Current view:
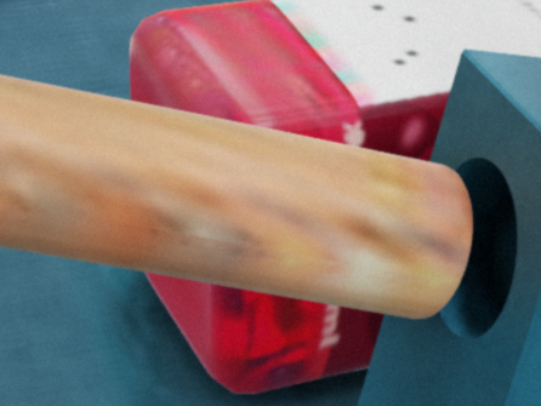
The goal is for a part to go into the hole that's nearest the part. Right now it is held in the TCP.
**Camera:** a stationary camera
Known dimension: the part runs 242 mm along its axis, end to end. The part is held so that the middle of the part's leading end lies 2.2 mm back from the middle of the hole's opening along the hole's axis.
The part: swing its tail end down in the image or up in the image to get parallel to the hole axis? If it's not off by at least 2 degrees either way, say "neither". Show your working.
Leading end at (433, 243)
50 mm back along its center line: (160, 191)
If it were straight, that would be at (150, 222)
The difference has a component of 31.5 px up in the image
At about 6.43 px/mm, that's 31.5 / 6.43 = 4.9 mm
Its tail end leans asin(4.9 / 50) = 6° that way, so its leading end points down in the image
Final answer: Down

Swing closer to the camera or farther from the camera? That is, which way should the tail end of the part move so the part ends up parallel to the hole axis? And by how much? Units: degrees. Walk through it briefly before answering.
If it were straight, the part would be seen about 62° from end-on
It's seen about 60° from end-on
Its tail end leans 62 - 60 = 2° closer to the camera, so its leading end points farther from the camera
Final answer: Farther, 2 degrees

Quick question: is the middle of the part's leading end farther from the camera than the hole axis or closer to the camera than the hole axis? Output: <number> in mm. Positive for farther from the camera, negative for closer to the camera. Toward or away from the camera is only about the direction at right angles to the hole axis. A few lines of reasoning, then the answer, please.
Leading end at (433, 243), hole at (471, 249)
Gap along the axis ≈ 2.2 mm
Pushed straight in, it lands at (445, 244)
Its miss has a component of 26.3 px farther from the camera
Scale that way ≈ 2.89 px/mm
Offset = 26.3 / 2.89 = 9.1 mm
Final answer: 9.1

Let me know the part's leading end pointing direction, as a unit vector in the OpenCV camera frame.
[0.85, 0.15, 0.50]

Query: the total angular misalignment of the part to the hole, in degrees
6 degrees

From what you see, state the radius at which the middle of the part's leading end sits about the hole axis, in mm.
9.1 mm
